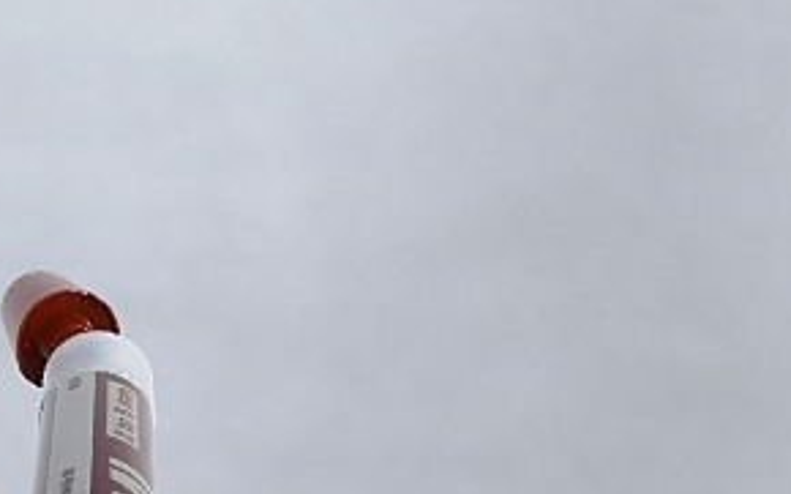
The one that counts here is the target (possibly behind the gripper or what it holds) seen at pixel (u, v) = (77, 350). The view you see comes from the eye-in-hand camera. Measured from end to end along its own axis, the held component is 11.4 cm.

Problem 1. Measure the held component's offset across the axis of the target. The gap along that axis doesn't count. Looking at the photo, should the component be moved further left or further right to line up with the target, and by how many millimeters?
Further left, 1.2 mm
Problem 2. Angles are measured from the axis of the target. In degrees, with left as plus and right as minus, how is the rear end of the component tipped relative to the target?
+16°
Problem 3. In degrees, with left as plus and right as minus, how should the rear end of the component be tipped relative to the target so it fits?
-16°
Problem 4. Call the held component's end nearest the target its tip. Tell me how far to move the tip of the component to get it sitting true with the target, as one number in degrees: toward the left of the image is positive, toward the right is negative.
16°
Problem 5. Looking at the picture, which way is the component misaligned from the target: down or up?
Down
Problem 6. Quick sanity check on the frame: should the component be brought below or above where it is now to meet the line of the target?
Above
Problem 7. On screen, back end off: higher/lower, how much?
Lower, 4°
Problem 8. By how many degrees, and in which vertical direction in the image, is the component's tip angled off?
4° up
